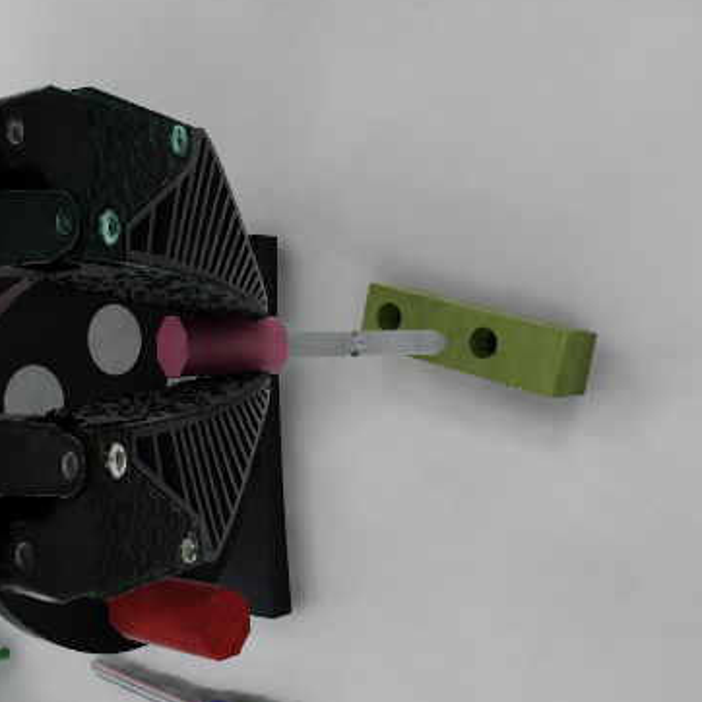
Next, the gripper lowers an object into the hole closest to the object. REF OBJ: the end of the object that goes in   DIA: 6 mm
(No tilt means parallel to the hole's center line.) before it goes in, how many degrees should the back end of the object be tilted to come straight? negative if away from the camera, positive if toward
+10°

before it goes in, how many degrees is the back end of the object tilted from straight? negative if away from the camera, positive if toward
-10°

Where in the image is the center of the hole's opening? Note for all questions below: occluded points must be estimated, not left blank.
(482, 343)

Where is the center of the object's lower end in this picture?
(442, 342)

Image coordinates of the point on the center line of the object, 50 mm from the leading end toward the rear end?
(290, 345)

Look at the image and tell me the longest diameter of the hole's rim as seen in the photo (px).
32 px

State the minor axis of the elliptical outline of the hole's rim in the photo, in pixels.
28 px

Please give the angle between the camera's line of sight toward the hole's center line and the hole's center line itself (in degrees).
30°

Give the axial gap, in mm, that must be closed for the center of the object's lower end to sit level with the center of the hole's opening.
20.4 mm

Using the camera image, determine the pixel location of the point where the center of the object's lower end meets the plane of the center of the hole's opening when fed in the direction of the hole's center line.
(482, 342)
